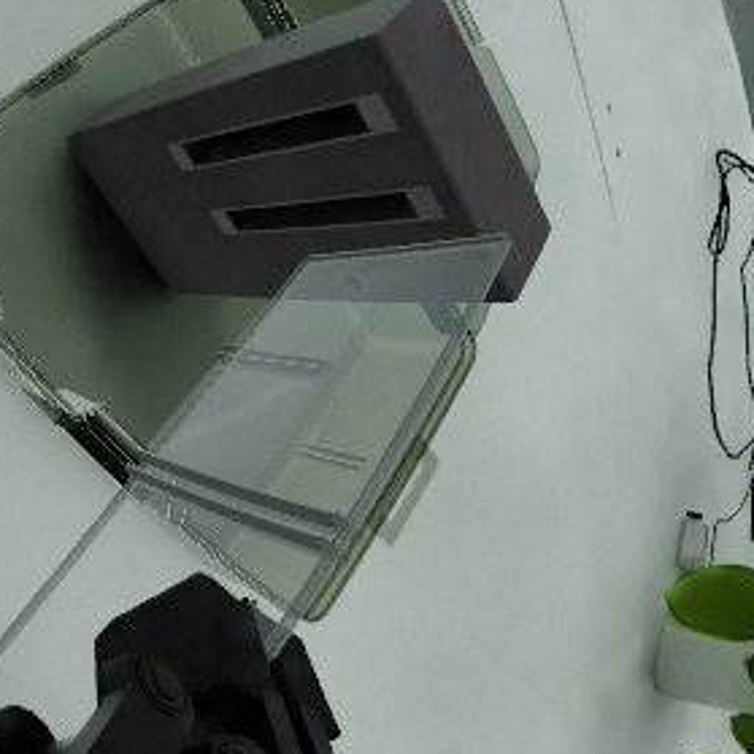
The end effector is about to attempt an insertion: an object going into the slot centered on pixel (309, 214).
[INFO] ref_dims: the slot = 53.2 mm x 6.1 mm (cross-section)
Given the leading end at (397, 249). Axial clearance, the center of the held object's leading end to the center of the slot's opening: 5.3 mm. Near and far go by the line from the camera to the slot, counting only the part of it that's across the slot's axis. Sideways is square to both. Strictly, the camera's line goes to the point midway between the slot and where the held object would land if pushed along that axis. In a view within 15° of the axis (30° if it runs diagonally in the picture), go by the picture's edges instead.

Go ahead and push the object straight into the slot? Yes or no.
No. Twist the object 3° clockwise, as seen from its back end. Shift the object 17.4 mm left and 16.4 mm away from the camera. Then guide it straight in.

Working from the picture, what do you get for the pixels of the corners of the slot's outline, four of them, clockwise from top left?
(224, 211), (404, 191), (419, 218), (238, 231)

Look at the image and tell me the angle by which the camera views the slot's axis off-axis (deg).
56

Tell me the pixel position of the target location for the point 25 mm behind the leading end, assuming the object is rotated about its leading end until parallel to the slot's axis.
(325, 351)

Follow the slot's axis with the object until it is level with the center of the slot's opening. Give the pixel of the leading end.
(410, 231)
